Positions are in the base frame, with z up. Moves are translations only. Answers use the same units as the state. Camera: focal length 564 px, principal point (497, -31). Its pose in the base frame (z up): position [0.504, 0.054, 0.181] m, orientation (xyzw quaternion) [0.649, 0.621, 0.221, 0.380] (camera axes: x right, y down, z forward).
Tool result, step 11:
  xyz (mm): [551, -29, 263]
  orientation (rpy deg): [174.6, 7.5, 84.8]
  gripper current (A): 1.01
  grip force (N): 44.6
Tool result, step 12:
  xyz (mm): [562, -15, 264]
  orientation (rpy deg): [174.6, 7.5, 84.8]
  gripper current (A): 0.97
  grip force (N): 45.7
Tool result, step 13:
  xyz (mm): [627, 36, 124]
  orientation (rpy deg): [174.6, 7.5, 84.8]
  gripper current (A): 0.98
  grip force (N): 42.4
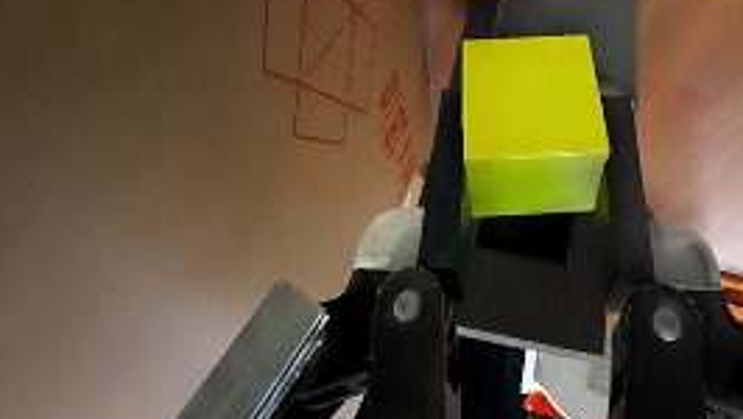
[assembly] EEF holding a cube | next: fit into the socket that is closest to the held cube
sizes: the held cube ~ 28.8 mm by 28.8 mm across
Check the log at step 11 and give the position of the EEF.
[551, -29, 263]

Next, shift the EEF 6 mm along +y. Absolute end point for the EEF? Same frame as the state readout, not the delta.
[627, 42, 124]
